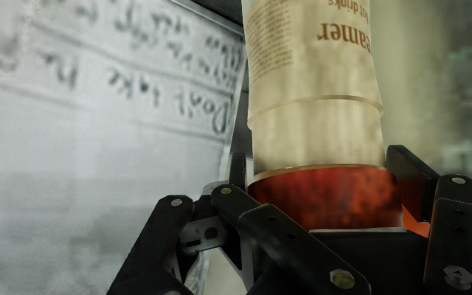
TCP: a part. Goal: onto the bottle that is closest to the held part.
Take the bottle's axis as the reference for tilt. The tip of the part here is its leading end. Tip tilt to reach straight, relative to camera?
5° toward the camera.

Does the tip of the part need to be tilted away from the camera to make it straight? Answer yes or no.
no

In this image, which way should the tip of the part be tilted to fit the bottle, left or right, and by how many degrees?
Right, 2 degrees

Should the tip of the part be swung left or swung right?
It should be swung right.

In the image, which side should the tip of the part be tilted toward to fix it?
Right
